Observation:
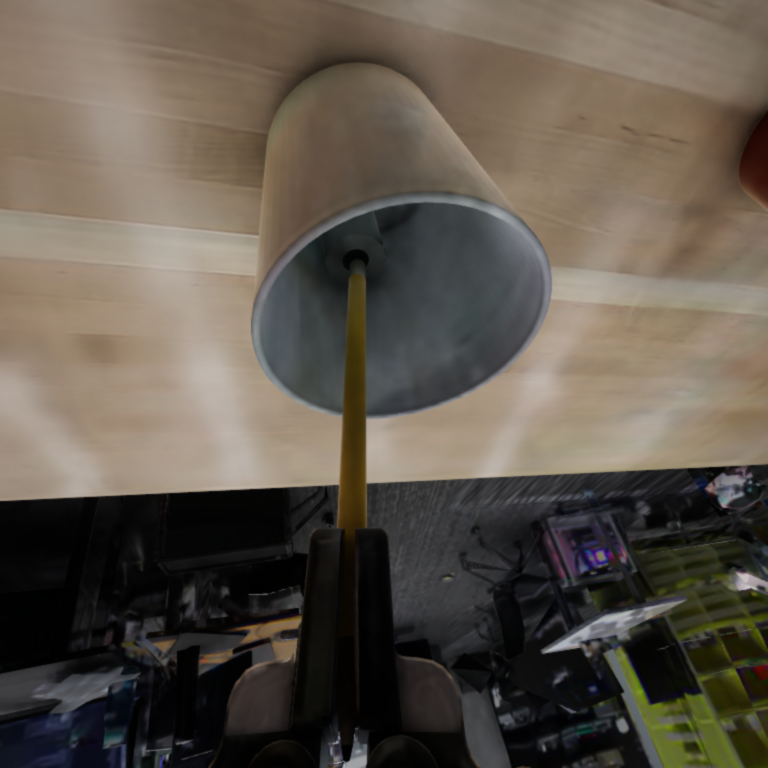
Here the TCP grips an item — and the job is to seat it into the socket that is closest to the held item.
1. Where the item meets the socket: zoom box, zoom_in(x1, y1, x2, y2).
zoom_in(310, 210, 410, 310)
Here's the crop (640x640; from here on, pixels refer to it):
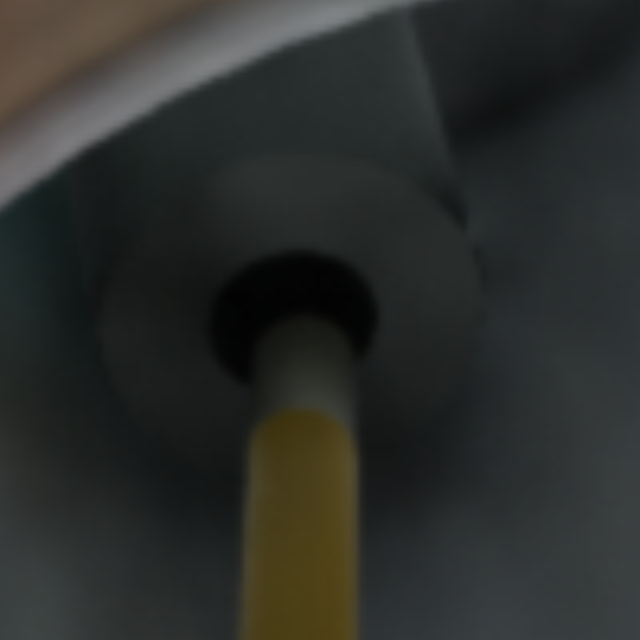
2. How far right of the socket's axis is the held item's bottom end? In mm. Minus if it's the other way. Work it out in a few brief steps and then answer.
Leading end at (304, 349), socket at (292, 323)
Gap along the axis ≈ 3.6 mm
Pushed straight in, it lands at (297, 317)
Its miss has a component of 6.0 px right
Scale that way ≈ 14.04 px/mm
Offset = 6.0 / 14.04 = 0.4 mm
Final answer: 0.4
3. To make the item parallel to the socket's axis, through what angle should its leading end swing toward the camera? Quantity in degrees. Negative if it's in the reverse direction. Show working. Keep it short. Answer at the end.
If it were straight, the item would be seen about 38° from end-on
It's seen about 28° from end-on
Its back end leans 38 - 28 = 10° toward the camera, so its leading end points away from the camera
Final answer: 10
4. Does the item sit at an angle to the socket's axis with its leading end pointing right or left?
Right
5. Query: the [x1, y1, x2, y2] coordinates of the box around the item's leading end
[261, 308, 348, 388]
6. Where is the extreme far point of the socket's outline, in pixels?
(308, 391)
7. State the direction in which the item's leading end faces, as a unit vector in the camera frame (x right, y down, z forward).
[-0.03, -0.67, 0.74]
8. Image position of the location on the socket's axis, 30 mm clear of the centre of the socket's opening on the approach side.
(356, 605)
